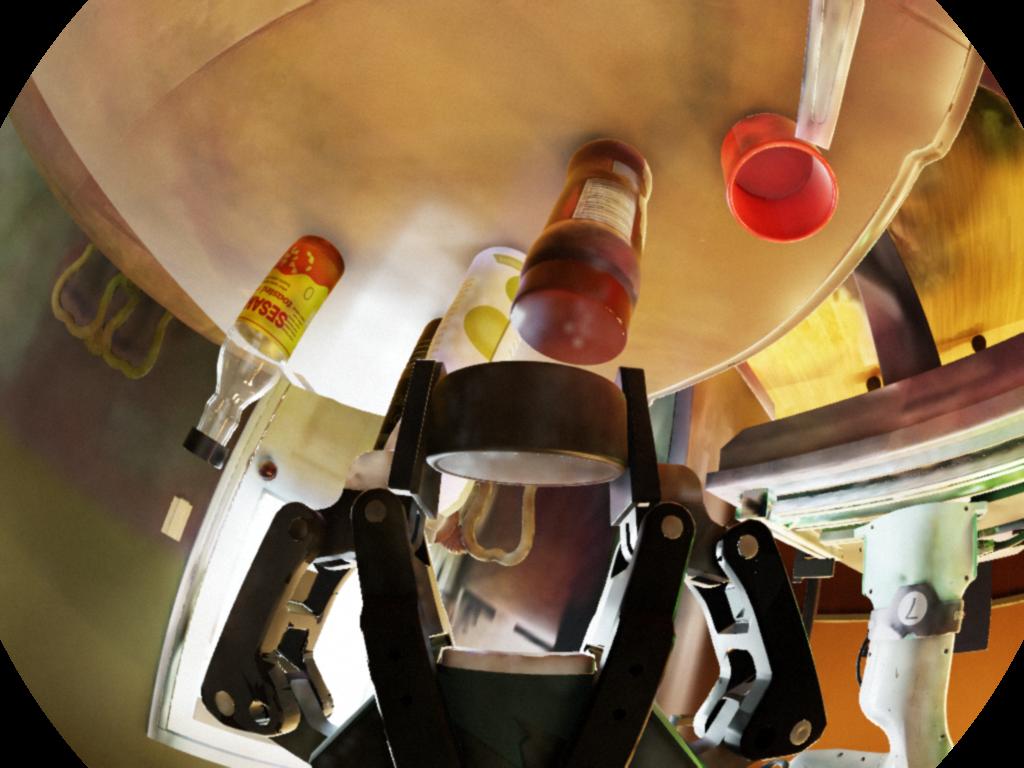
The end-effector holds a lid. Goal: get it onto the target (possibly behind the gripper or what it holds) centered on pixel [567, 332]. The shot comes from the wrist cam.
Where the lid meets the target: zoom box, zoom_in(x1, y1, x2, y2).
zoom_in(320, 140, 760, 580)
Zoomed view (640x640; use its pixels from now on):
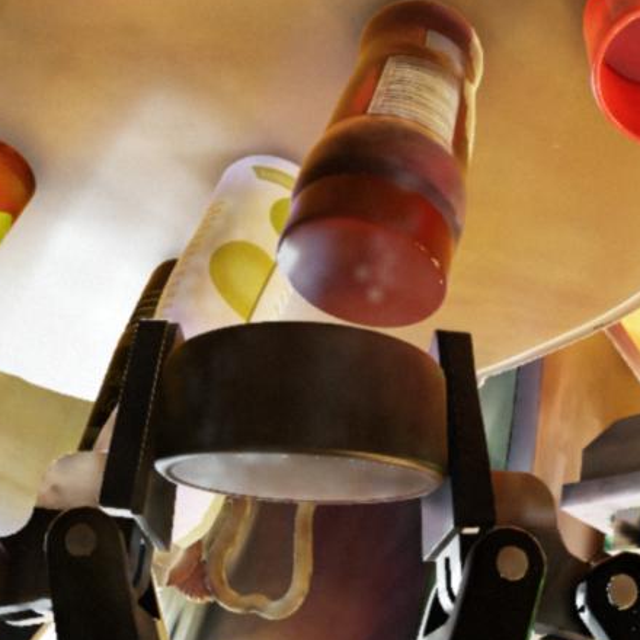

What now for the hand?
Swing the lid's tail end 14° to the left and 5° nearer to the camera, pivoting on its leading end. Move the lid 5 mm to the right and 14 mm further from the camera. Then push it straight on.

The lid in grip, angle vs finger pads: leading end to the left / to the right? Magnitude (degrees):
0°
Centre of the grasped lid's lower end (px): x=304, y=379
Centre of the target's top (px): x=360, y=280
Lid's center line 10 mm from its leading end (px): x=302, y=434
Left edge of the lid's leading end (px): x=164, y=370
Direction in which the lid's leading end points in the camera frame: [0.05, -0.93, 0.38]
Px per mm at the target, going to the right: 4.3
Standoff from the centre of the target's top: 35 mm
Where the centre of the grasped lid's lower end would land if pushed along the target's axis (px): x=350, y=235
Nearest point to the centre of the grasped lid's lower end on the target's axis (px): x=320, y=416
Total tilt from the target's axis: 15°
